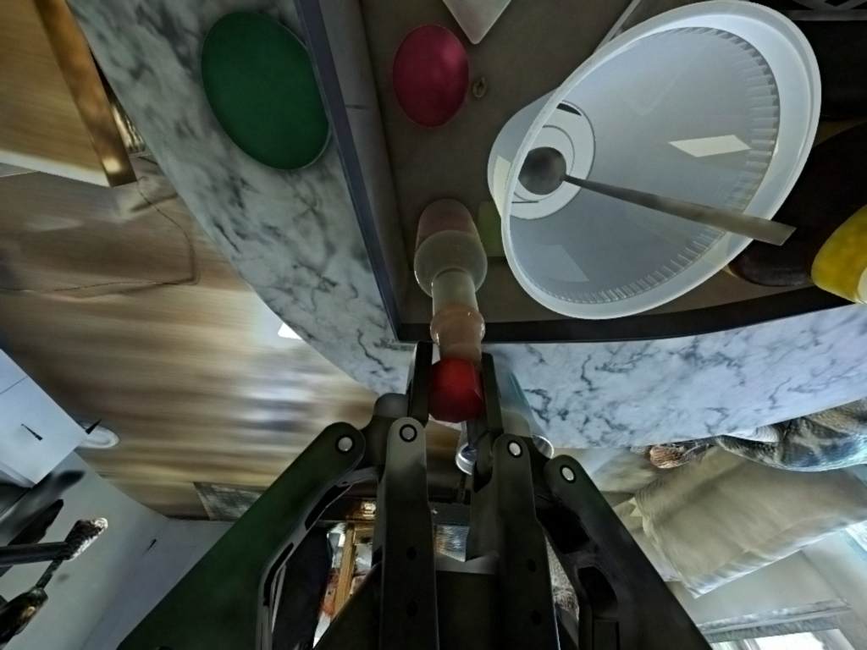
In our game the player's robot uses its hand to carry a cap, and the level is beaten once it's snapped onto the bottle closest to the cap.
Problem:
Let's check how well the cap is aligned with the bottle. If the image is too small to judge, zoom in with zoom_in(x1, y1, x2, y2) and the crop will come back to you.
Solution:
zoom_in(400, 330, 500, 430)
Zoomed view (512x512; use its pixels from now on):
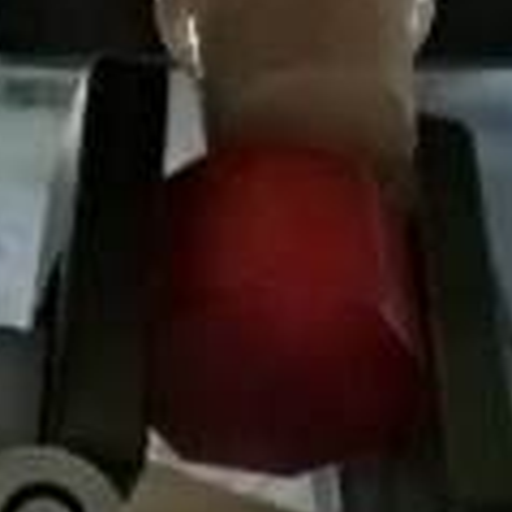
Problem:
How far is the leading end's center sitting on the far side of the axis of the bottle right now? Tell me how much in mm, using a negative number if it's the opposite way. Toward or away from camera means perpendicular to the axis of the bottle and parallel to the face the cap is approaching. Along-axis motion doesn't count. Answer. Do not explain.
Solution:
9.1
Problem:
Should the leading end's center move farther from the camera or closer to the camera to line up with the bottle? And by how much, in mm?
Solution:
Closer, 9.1 mm
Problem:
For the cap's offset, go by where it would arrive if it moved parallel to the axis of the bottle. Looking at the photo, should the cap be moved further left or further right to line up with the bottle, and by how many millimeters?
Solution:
Further right, 4.4 mm
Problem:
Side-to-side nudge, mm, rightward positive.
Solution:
4.4 mm
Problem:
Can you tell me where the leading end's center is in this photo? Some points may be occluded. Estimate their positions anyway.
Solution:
[267, 243]
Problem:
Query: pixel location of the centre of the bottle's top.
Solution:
[310, 144]
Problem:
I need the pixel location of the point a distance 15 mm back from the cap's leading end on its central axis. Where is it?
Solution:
[277, 388]
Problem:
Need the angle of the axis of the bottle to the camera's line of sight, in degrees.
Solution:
45 deg
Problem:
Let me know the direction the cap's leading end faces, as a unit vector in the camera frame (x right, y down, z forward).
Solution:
[0.00, -0.60, 0.80]
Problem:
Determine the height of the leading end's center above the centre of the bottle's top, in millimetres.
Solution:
2.3 mm
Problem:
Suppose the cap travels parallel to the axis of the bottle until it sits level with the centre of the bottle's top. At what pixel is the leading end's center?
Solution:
[265, 223]
